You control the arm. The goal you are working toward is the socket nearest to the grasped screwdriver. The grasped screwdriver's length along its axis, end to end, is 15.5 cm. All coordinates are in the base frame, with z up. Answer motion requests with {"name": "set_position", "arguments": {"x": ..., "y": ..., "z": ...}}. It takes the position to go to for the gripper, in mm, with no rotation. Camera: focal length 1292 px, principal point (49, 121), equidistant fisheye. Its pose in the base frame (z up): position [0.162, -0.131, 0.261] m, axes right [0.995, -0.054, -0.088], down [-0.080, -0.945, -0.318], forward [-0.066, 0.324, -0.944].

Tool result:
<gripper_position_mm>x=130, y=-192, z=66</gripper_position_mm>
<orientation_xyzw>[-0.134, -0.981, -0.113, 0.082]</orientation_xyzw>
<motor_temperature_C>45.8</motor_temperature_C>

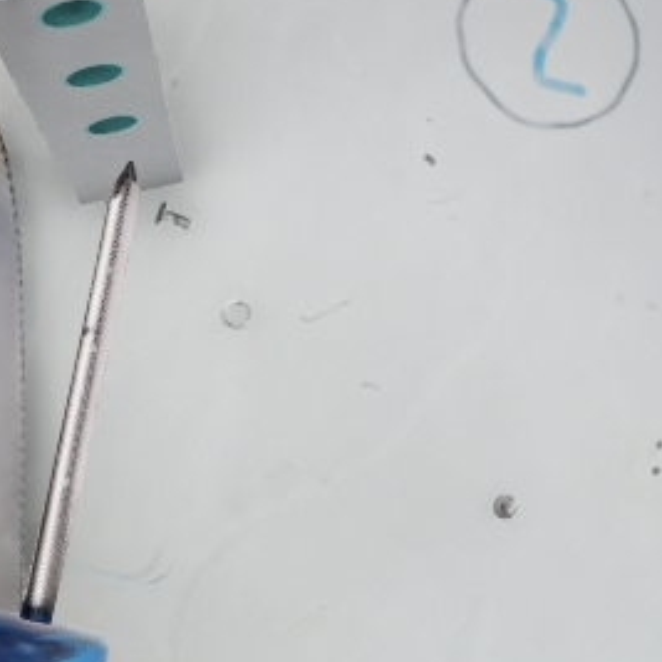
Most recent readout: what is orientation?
[-0.134, -0.981, -0.113, 0.082]
